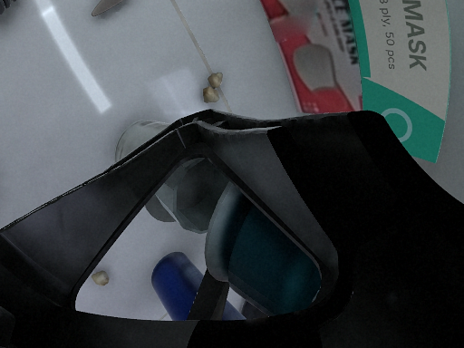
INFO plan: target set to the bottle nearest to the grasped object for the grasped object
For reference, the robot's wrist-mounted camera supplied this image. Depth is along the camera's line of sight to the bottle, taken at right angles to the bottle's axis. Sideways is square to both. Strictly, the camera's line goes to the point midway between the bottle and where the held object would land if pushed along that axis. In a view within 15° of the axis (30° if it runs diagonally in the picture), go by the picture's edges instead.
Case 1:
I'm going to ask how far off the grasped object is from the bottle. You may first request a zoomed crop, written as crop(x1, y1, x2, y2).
crop(110, 50, 350, 290)
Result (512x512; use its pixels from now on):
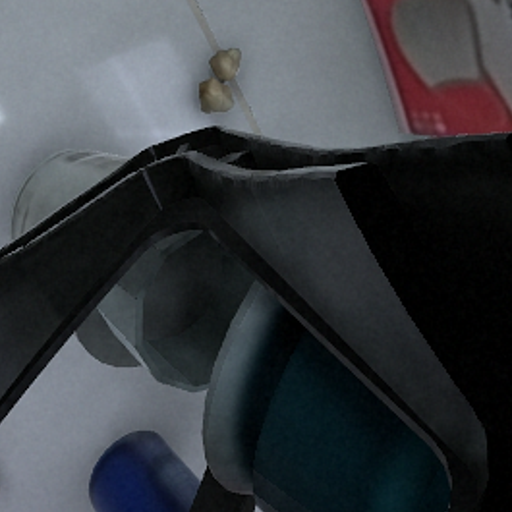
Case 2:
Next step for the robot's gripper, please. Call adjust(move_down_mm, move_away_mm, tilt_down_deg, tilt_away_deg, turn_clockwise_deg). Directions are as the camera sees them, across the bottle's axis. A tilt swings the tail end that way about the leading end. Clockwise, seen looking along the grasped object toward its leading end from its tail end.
adjust(2.8, 1.6, 0, 0, 0)
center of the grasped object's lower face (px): [327, 352]
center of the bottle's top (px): [218, 310]
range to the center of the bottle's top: 7.5 cm
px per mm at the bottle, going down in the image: 6.0
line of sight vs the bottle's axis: 39.9 degrees
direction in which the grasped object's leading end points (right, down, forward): [-0.62, -0.26, 0.74]
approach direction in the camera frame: [-0.61, -0.26, 0.74]
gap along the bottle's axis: 25 mm
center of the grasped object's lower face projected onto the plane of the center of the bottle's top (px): [220, 292]
